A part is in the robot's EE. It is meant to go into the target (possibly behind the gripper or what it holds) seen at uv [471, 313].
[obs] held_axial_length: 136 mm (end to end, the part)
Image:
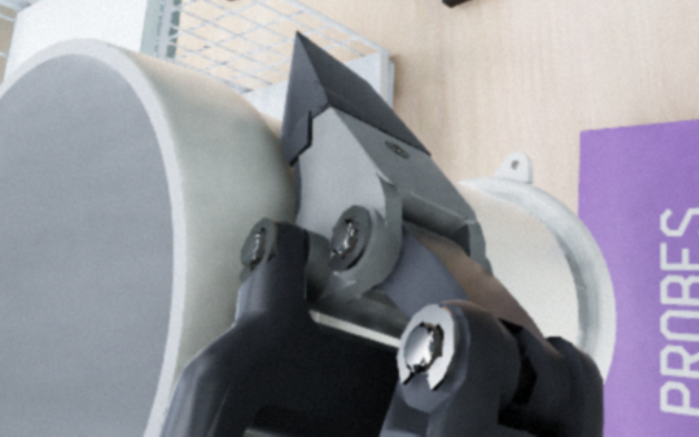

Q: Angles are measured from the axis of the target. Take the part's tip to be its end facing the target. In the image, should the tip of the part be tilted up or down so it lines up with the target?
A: down
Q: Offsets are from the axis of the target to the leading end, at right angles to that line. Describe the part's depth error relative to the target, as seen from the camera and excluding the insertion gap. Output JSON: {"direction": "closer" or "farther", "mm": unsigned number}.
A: {"direction": "closer", "mm": 9.6}
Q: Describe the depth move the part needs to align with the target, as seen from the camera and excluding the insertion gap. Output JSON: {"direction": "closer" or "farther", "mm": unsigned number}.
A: {"direction": "farther", "mm": 9.6}
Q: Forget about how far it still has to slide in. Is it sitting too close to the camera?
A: Yes
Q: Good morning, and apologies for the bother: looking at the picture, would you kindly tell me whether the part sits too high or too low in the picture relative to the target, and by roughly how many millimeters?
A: Too high, by 1.3 mm
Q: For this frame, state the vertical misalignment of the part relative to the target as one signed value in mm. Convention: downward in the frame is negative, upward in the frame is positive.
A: +1.3 mm
